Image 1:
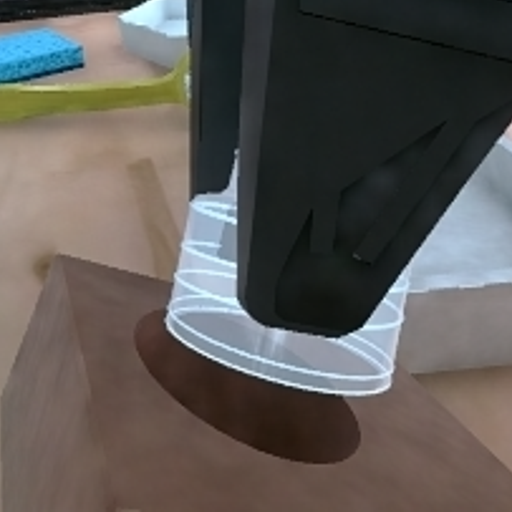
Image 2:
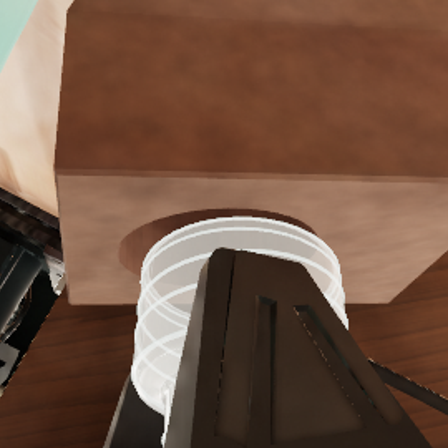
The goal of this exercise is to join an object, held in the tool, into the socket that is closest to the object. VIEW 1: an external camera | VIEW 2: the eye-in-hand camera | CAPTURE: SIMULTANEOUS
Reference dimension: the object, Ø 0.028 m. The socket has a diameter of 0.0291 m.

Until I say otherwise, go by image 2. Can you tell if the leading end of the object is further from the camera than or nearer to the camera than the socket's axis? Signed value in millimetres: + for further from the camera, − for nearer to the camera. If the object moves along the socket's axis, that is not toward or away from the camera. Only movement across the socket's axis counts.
-0.2
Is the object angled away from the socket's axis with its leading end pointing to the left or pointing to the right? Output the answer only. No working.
right
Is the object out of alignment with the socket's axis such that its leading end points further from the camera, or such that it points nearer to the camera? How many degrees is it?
further, 13 degrees
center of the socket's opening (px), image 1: [244, 373]
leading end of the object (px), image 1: [273, 346]
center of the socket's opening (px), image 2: [218, 252]
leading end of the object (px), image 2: [240, 276]
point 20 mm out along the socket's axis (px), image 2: [227, 399]
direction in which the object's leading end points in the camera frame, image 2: [0.03, -0.70, 0.71]
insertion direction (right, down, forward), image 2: [-0.05, -0.84, 0.54]
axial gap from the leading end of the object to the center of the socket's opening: 3.9 mm
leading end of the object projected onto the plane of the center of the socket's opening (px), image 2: [238, 250]
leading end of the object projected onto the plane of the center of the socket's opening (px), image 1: [262, 374]
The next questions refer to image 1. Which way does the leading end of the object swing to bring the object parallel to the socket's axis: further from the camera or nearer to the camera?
further
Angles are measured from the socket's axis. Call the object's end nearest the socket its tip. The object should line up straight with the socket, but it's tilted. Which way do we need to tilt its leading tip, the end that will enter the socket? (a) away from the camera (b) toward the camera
a
